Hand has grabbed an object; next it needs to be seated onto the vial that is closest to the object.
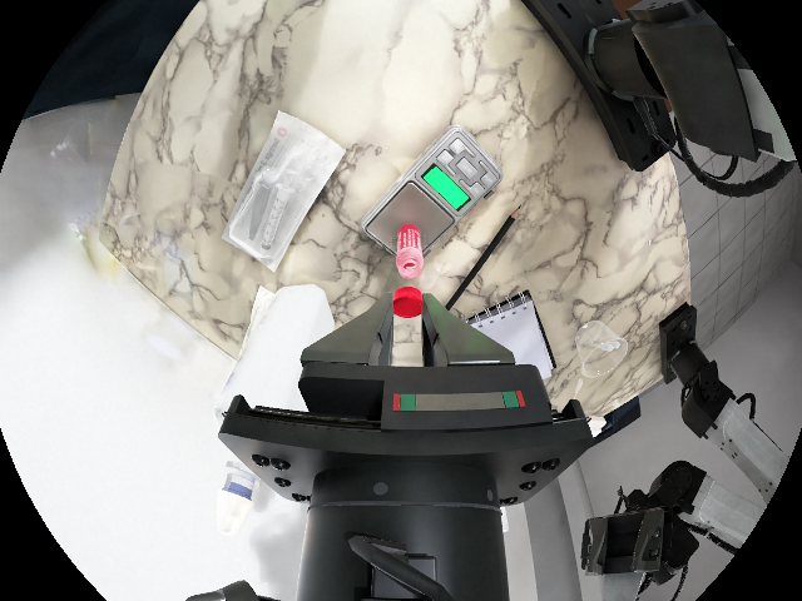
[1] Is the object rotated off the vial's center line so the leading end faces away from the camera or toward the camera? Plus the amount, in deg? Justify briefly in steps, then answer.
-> Leading end at [407, 295]
10 mm back along its center line: [407, 309]
If it were straight, that would be at [407, 306]
The difference has a component of 3.6 px away from the camera
At about 1.5 px/mm, that's 3.6 / 1.5 = 2.4 mm
Its rear end leans asin(2.4 / 10) = 14° that way, so its leading end points toward the camera
So: Toward, 14°

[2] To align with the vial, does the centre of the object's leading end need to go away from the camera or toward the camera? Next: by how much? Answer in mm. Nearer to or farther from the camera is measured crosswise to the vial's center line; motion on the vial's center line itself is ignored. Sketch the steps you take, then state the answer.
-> Leading end at [407, 295], vial at [409, 269]
Gap along the axis ≈ 35.3 mm
Pushed straight on, it lands at [407, 264]
Its miss has a component of 4.5 px toward the camera
Scale that way ≈ 1.32 px/mm
Offset = 4.5 / 1.32 = 3.4 mm
So: Away, 3.4 mm

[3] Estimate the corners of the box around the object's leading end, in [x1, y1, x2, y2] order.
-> [393, 285, 422, 304]

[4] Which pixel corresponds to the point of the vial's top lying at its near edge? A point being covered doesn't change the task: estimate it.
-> [409, 258]

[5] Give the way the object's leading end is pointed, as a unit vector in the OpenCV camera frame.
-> [0.01, -0.76, 0.65]

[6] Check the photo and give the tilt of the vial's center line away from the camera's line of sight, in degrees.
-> 30°

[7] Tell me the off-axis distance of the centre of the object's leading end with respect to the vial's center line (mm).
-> 3.8 mm
